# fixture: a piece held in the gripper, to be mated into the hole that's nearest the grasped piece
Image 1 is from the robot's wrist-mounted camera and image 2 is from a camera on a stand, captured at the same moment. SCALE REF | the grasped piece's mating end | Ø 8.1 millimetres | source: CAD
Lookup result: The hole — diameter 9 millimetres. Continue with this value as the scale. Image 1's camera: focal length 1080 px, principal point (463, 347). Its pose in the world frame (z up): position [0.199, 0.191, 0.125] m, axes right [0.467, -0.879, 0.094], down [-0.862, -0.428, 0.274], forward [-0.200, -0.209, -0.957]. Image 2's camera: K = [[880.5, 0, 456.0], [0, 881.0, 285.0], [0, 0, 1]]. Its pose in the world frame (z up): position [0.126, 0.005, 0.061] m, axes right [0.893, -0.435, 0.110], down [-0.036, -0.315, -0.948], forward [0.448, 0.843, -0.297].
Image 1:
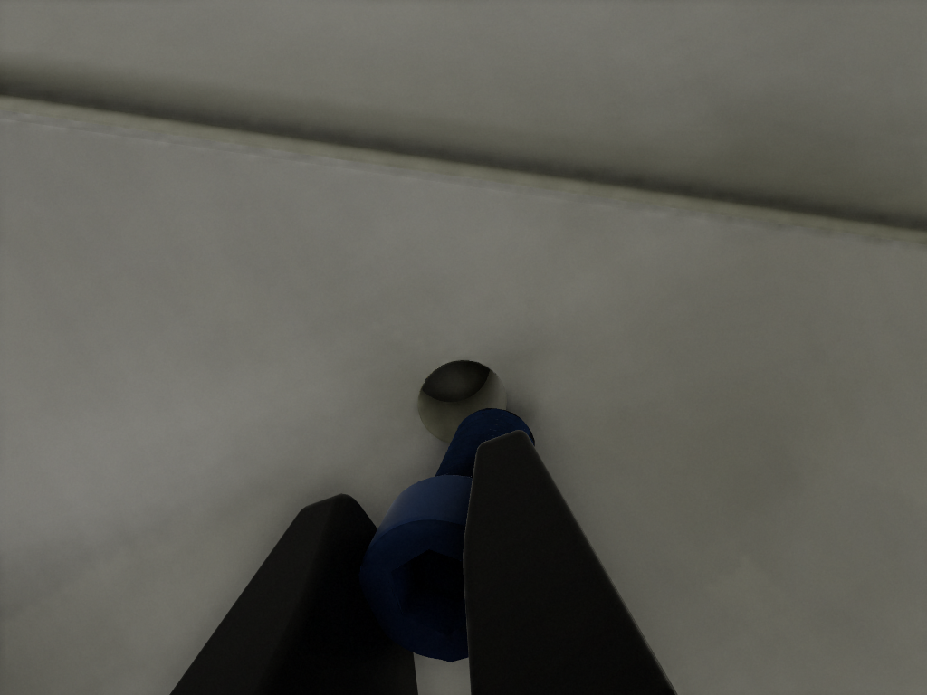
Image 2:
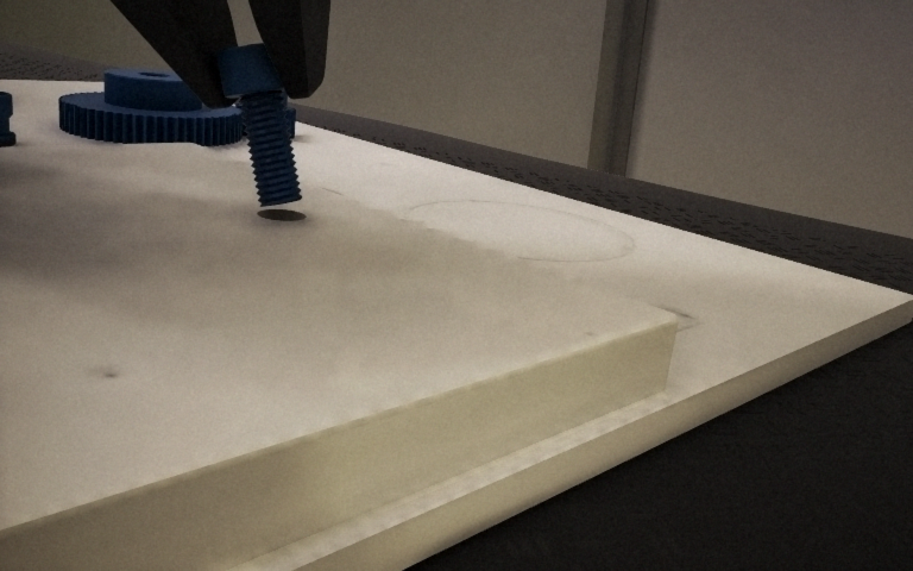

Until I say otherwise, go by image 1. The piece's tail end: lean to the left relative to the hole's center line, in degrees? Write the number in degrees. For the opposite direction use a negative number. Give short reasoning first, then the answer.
Leading end at (495, 443)
20 mm back along its center line: (457, 540)
If it were straight, that would be at (524, 529)
The difference has a component of 67.4 px to the left
At about 11.97 px/mm, that's 67.4 / 11.97 = 5.6 mm
Its tail end leans asin(5.6 / 20) = 16° that way, so its leading end points to the right
So: 16

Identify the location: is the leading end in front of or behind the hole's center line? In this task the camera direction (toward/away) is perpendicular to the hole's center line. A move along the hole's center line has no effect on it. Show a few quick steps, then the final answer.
Image 1: leading end at (495, 443), hole at (462, 403)
Image 2: leading end at (281, 202), hole at (281, 214)
Let g be the gap along the axis, d the offset away from image 1's camera, and s the offset to the right in image 1
s ≈ 1.9 mm
In image 1 it looks 4.8 mm out along the axis: 0.34 g + 0.94 d - 0.02 s = 4.8
In image 2 it looks 2.2 mm out along the axis: 0.97 g - 0.21 d - 0.12 s = 2.2
Solving: g = 3.4 mm, d = 3.9 mm
So: behind

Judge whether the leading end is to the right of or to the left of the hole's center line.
right
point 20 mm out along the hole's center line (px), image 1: (484, 479)
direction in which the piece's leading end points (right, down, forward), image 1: [0.18, -0.33, 0.93]
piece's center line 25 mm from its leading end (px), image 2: (255, 65)
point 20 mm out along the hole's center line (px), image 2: (287, 109)
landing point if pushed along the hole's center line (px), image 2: (280, 220)
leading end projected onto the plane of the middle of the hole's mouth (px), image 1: (491, 431)
